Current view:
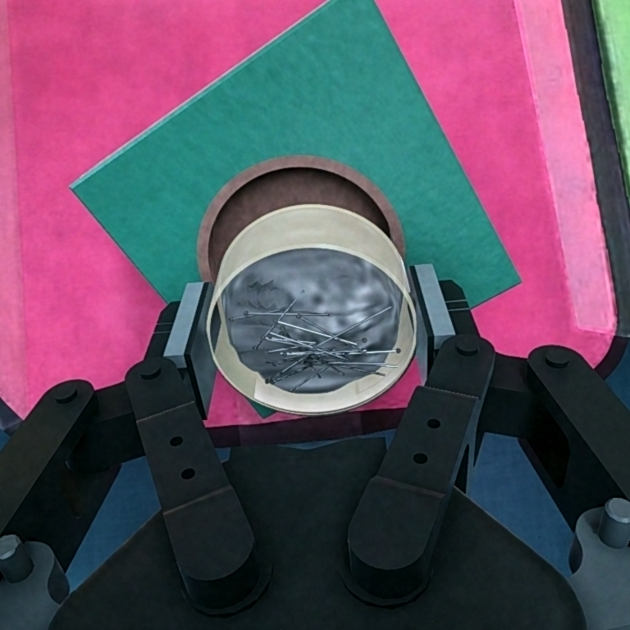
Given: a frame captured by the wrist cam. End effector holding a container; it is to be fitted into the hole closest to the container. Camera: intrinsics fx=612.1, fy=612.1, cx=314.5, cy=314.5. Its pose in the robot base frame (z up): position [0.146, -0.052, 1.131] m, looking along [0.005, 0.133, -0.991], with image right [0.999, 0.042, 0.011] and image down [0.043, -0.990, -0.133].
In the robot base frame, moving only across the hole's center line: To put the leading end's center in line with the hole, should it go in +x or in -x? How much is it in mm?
4 mm -x

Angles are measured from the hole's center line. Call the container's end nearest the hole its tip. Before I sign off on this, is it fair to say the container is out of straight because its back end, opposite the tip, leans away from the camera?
Yes

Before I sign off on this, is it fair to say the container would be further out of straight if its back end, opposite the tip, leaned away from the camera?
Yes

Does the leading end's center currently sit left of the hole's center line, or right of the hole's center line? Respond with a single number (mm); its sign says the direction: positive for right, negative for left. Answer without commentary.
4

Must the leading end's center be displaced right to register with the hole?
No

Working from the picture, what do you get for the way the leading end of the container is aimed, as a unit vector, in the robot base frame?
[-0.02, 0.66, -0.75]

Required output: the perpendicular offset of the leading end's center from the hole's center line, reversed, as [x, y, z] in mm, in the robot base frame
[-3.8, 4.3, 3.1]

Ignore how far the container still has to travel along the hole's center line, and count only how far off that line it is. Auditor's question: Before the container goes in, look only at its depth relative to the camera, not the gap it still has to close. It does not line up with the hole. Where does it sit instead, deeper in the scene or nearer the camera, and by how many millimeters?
Deeper in the scene, 5 mm

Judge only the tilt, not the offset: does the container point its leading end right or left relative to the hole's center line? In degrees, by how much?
0°

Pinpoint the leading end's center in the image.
(312, 290)

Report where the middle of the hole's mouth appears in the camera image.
(301, 259)

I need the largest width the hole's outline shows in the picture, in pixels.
186

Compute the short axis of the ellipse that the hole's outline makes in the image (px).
172

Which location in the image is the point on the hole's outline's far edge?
(299, 340)

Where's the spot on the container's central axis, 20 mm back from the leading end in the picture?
(312, 328)

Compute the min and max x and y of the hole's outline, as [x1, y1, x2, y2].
[208, 167, 394, 340]

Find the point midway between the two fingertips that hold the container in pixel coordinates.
(312, 304)

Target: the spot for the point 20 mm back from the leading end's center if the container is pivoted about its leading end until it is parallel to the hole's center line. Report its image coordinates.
(312, 321)

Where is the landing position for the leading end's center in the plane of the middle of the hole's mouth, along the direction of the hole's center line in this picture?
(312, 275)

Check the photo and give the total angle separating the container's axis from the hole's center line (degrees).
6

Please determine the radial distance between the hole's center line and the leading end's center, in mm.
6
